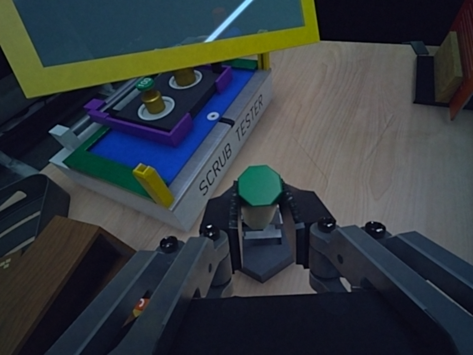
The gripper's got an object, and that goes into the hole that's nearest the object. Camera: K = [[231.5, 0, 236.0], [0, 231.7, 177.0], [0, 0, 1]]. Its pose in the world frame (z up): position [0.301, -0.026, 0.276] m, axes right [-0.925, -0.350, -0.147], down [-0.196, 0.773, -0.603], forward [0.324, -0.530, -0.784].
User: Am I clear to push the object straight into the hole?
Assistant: No. Tilt the object's top 2° left and 17° farther from the camera, pivoting on its leading end. Then guide it straight in.
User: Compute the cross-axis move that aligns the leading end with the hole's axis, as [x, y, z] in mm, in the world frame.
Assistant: [0.8, -0.1, 0.0]
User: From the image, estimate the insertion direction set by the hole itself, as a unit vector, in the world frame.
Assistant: [0.00, 0.00, -1.00]
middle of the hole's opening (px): (257, 232)
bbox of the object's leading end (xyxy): [234, 211, 281, 240]
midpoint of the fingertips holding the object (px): (256, 187)
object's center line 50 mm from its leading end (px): (258, 214)
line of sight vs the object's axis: 9°
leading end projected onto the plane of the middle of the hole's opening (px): (258, 233)
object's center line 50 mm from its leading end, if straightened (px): (252, 196)
